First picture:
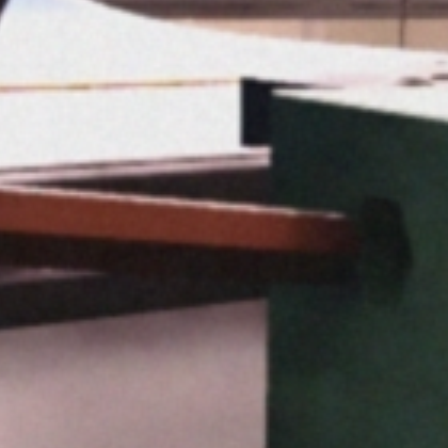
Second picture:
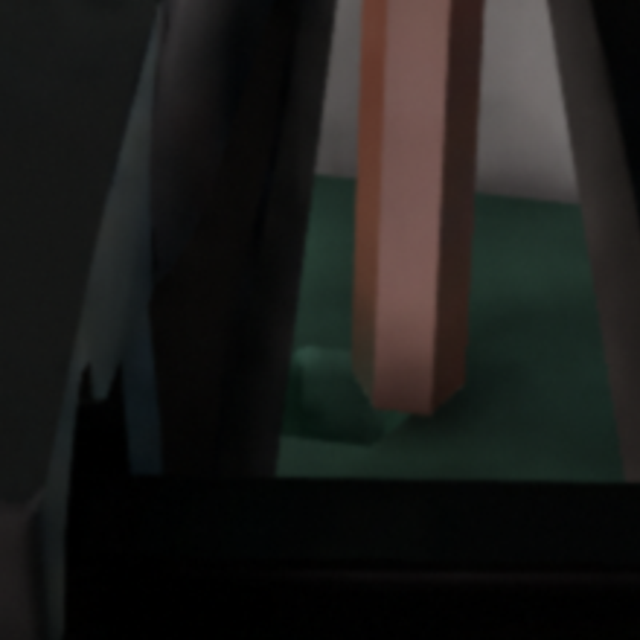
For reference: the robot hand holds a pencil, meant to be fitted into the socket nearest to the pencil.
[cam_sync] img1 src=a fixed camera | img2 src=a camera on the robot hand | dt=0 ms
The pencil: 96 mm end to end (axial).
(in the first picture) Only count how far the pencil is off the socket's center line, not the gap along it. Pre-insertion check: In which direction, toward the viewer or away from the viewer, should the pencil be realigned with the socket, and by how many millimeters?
Toward the viewer, 4.3 mm

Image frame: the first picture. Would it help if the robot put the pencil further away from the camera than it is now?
No

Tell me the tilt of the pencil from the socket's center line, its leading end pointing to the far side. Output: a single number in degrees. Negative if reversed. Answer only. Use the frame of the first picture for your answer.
1

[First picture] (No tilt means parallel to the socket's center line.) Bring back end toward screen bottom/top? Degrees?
Toward screen bottom, 7°

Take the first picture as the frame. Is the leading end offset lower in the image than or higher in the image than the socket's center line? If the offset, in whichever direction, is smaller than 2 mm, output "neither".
neither

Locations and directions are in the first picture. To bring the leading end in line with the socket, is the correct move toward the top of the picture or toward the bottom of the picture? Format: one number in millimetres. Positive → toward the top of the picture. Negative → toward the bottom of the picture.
-0.5
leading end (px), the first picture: [341, 249]
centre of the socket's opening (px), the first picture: [381, 251]
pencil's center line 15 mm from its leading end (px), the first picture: [189, 238]
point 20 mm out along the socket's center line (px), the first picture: [172, 268]
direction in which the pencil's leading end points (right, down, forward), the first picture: [0.79, 0.09, 0.60]
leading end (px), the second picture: [407, 381]
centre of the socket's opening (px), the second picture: [336, 395]
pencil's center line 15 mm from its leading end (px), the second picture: [416, 186]
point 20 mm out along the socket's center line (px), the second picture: [349, 108]
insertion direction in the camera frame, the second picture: [-0.03, 0.94, 0.33]
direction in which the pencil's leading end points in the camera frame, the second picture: [-0.01, 0.89, 0.45]
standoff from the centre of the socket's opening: 1.4 mm
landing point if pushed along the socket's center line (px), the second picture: [406, 400]
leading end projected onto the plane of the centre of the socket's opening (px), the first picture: [355, 248]

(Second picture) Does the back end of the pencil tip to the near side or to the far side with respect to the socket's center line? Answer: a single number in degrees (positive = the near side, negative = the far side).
7

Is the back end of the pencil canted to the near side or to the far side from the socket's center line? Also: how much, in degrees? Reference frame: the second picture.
near side, 7°

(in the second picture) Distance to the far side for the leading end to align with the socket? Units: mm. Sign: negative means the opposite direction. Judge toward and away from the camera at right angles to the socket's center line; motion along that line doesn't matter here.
0.1
